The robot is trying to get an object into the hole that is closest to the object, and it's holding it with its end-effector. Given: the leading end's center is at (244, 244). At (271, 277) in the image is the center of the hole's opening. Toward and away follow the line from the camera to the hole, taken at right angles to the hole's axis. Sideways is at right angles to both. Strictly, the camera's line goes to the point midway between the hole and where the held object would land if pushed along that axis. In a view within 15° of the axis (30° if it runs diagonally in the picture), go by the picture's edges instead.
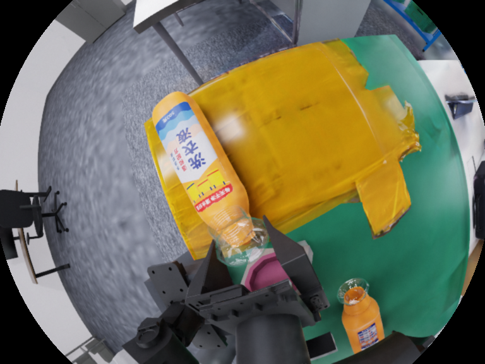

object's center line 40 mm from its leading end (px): (226, 221)
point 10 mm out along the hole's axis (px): (268, 274)
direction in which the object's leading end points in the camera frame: [0.47, 0.78, 0.41]
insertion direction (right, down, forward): [0.52, 0.74, 0.42]
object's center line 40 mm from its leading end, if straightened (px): (224, 222)
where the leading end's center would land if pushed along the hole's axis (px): (269, 268)
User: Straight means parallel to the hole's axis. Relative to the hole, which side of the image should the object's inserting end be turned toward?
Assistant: Right
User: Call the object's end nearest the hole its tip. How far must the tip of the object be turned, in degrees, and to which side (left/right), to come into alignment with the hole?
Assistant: 3 degrees, right
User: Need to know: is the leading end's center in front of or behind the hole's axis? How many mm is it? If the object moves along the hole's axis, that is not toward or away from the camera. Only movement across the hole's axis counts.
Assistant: behind, 13.6 mm
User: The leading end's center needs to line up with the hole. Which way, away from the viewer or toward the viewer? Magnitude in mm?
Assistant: toward, 13.6 mm
